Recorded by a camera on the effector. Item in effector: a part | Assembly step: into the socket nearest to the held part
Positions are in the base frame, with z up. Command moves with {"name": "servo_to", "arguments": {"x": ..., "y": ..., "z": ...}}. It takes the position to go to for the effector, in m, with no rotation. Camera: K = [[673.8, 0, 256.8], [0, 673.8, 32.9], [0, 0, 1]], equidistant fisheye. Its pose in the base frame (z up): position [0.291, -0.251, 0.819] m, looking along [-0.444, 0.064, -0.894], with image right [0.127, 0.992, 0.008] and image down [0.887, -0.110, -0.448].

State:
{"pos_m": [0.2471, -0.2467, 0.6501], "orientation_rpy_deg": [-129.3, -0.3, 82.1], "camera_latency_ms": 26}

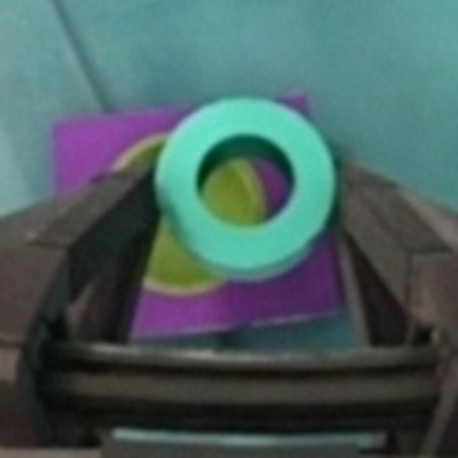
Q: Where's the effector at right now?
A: [0.2471, -0.2467, 0.6501]
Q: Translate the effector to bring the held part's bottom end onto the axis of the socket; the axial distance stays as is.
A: {"name": "servo_to", "arguments": {"x": 0.2432, "y": -0.2659, "z": 0.6501}}
